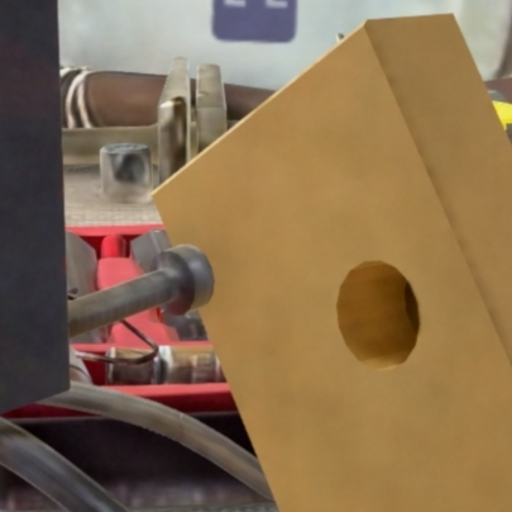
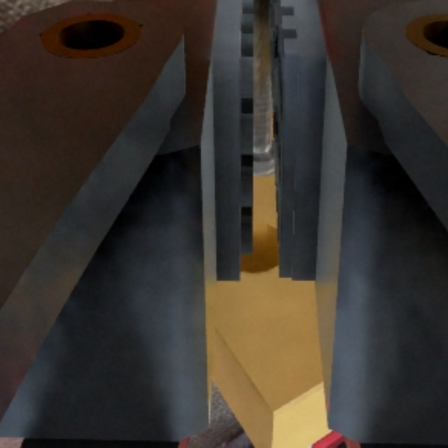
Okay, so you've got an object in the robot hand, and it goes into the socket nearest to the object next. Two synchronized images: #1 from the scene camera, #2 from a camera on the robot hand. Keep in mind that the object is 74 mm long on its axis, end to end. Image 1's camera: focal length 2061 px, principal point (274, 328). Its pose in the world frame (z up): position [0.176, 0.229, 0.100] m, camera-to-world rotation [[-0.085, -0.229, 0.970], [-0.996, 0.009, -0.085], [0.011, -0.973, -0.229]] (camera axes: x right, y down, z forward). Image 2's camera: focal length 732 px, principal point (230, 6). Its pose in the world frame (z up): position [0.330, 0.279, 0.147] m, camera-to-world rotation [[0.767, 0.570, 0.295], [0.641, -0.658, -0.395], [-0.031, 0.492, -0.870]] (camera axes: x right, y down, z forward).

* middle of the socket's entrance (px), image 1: (377, 314)
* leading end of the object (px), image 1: (197, 273)
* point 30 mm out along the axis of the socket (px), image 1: (178, 357)
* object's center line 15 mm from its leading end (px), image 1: (87, 313)
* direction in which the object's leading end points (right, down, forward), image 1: [0.70, -0.28, 0.66]
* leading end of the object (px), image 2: (259, 168)
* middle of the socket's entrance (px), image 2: (253, 246)
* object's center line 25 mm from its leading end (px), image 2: (261, 27)
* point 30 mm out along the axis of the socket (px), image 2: (258, 121)
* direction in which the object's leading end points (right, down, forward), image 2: [0.01, 0.93, 0.38]
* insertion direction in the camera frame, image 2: [-0.01, 0.87, 0.49]
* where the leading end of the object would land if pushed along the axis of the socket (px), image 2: (255, 283)
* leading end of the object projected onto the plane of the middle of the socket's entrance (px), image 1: (377, 240)

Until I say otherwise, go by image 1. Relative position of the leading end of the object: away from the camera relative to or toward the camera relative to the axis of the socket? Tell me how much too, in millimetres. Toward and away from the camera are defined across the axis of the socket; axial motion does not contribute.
toward, 2.2 mm

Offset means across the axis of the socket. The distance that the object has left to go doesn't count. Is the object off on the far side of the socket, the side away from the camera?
No

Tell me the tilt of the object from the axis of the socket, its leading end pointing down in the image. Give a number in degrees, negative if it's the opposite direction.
-7

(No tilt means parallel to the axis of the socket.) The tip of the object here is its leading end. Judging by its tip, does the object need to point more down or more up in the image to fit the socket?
down

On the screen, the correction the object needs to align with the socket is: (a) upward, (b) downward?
(b) downward

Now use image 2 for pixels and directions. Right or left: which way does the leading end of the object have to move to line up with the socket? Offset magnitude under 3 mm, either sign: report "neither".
neither
